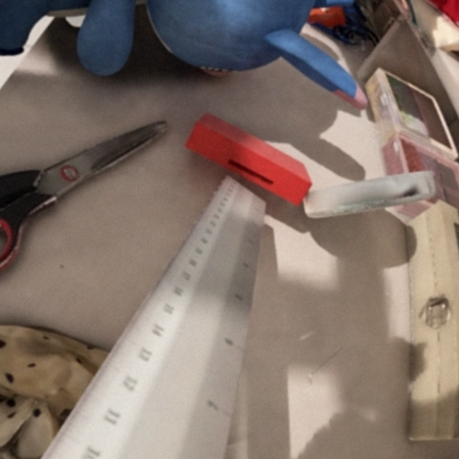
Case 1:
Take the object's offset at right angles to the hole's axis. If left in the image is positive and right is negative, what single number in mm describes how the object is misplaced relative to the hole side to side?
+2 mm

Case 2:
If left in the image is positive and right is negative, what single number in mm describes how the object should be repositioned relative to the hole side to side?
-2 mm

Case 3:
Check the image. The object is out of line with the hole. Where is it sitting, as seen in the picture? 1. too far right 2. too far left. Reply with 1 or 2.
2

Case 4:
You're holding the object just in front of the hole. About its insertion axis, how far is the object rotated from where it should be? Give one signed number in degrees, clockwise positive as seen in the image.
+7°

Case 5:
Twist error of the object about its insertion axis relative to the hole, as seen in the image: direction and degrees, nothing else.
clockwise 7°

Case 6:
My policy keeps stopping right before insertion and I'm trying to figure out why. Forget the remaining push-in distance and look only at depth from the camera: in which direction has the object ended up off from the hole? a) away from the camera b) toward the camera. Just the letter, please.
a

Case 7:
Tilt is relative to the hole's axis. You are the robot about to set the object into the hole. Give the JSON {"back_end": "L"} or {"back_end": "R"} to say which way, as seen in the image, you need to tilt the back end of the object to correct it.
{"back_end": "R"}

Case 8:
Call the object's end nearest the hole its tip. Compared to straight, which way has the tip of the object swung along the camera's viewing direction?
Away from the camera

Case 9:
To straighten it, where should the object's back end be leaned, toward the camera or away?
It should be leaned away from the camera.

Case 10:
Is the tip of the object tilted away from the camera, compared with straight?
Yes
